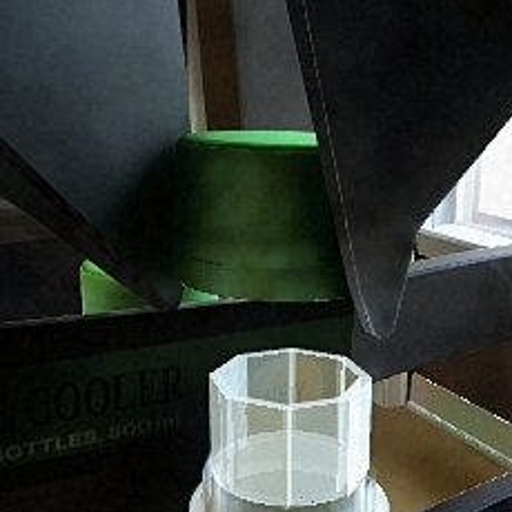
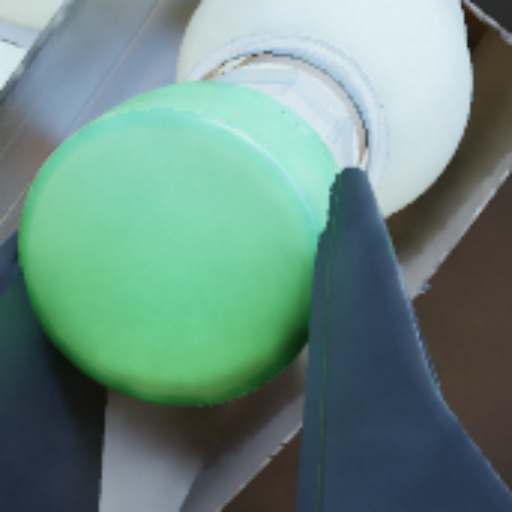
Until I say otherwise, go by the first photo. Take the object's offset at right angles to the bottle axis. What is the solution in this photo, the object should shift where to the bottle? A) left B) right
B
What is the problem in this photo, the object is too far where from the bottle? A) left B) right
A
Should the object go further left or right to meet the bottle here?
right
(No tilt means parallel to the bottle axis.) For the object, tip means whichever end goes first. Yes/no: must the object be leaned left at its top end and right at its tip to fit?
yes
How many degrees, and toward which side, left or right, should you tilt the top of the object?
1.6 degrees, left
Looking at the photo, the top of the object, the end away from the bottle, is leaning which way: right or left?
right
